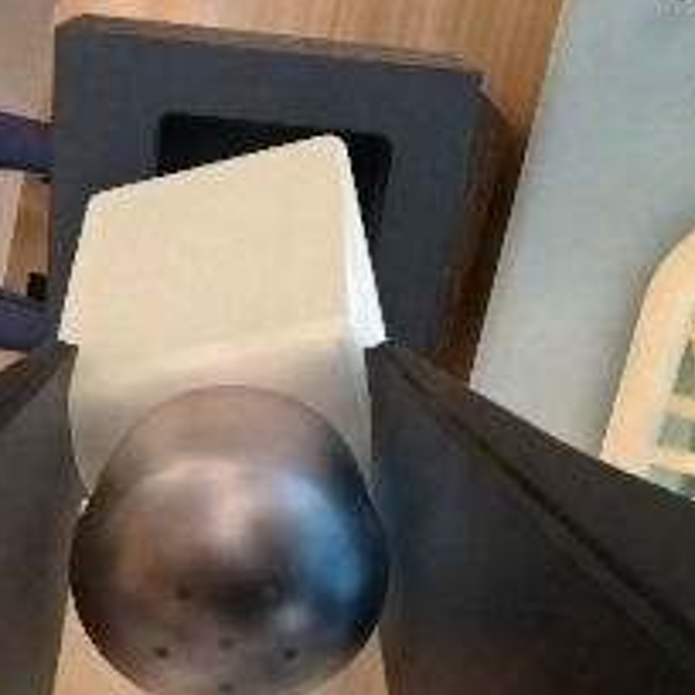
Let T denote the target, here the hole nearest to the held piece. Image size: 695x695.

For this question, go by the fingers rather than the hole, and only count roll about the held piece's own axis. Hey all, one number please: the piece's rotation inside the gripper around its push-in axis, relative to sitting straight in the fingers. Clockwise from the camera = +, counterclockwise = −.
-15.0°
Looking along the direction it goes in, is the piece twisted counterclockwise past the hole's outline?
Yes.
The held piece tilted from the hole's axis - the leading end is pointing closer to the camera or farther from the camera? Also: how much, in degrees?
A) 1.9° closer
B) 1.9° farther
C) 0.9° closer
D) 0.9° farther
A
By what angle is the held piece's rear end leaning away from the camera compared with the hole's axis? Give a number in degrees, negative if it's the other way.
1.9
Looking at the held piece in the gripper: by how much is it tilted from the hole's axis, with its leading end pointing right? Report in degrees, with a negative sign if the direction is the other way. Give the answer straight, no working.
0.4
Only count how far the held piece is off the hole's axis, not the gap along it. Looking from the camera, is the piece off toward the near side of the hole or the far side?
Near side
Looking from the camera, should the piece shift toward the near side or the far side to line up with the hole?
Far side
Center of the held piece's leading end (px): (243, 282)
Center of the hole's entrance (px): (261, 240)
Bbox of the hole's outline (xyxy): [138, 110, 395, 357]
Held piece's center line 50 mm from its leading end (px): (237, 462)
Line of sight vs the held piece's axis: 20.4°
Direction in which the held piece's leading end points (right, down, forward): [0.04, -0.43, 0.90]
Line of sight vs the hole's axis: 16.1°
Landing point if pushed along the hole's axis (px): (244, 220)
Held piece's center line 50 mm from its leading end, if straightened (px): (240, 447)
